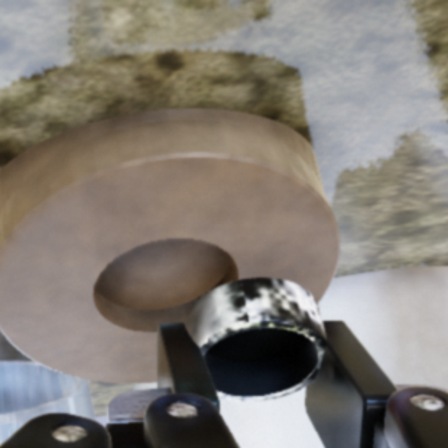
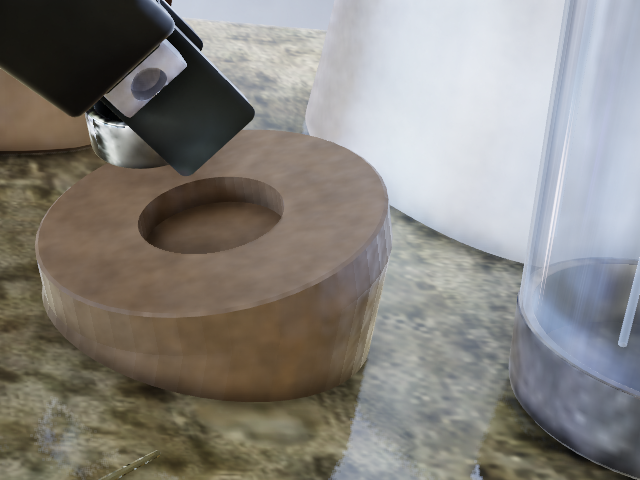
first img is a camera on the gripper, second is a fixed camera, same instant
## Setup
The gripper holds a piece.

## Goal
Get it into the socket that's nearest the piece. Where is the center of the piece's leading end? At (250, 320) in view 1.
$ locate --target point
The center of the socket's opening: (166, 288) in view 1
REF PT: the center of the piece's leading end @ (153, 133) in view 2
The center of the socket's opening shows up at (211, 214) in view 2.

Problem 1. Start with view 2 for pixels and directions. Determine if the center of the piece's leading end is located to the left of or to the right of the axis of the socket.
left

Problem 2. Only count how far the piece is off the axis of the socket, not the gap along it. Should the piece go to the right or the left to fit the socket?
It should go to the right.

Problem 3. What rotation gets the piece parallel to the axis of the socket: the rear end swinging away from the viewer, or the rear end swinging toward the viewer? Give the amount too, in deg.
away, 6 degrees

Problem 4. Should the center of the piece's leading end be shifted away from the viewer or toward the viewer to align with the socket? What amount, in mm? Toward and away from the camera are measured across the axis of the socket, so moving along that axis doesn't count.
toward, 13.1 mm

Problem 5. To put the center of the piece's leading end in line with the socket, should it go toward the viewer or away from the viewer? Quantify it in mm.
toward, 13.1 mm
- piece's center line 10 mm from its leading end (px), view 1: (258, 359)
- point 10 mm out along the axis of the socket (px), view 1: (173, 323)
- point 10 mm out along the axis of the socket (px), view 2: (204, 175)
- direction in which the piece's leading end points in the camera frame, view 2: [0.10, 0.79, 0.60]
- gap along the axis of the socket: 15.7 mm
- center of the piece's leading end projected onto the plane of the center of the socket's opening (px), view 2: (164, 193)
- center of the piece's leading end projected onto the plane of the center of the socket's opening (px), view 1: (234, 264)

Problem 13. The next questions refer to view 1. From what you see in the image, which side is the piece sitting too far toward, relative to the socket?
The right

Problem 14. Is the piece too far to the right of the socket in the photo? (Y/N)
Y

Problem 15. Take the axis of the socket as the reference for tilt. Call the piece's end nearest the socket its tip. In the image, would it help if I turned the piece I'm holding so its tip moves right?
No

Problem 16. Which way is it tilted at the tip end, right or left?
right
